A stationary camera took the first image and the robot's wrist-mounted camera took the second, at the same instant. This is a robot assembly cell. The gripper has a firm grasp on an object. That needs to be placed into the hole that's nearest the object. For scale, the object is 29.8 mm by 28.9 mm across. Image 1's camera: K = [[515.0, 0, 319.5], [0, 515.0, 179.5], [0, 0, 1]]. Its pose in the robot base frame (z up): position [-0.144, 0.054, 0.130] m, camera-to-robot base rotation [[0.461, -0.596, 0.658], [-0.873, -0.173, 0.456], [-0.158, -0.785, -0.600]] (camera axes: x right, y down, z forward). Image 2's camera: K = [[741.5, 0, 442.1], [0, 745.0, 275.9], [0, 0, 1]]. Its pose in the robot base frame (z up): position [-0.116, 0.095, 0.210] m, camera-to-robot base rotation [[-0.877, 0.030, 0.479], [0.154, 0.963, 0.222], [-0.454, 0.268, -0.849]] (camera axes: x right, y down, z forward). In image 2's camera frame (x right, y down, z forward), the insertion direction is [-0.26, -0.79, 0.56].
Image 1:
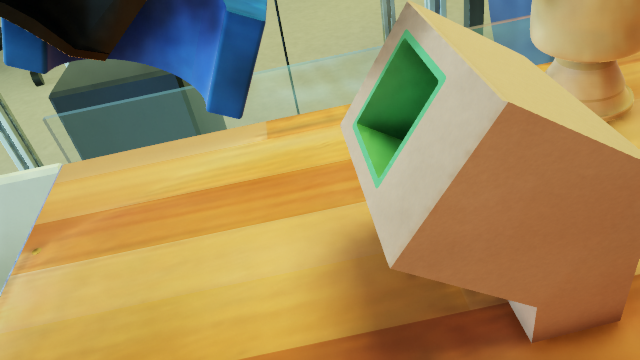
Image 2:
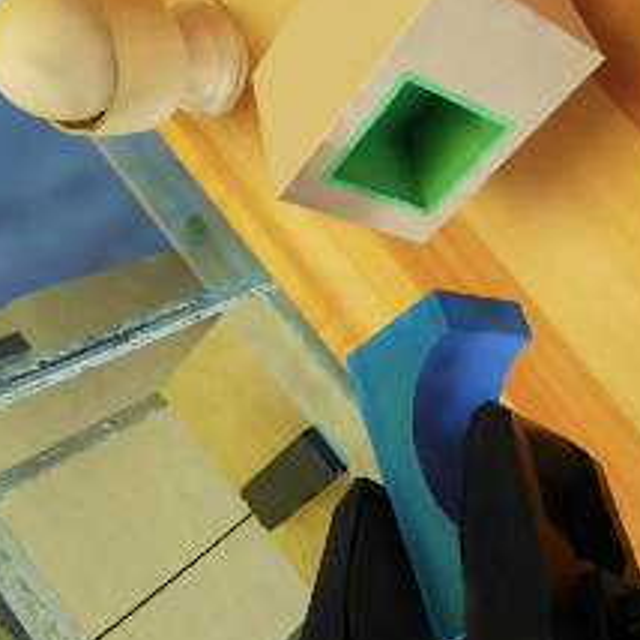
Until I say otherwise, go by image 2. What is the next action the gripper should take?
Tilt the object's tail end 3 degrees left and 9 degrees closer to the camera, pivoting on its leading end. Roll it 4 degrees counterclockwise, as seen from its tail end. Move the object 9.3 mm right and 15.4 mm closer to the camera. Then push it straight in.
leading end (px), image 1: (255, 51)
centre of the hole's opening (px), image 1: (392, 105)
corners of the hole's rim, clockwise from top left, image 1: (404, 37), (439, 81), (378, 179), (356, 123)
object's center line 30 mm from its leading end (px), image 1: (145, 22)
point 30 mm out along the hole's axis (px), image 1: (292, 66)
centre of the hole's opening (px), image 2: (419, 151)
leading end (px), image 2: (432, 327)
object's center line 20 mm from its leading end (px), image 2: (463, 411)
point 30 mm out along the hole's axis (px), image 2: (453, 251)
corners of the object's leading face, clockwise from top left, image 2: (342, 357), (433, 285), (519, 299), (431, 361)
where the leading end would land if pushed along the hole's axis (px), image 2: (395, 205)
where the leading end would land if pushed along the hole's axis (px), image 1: (369, 95)
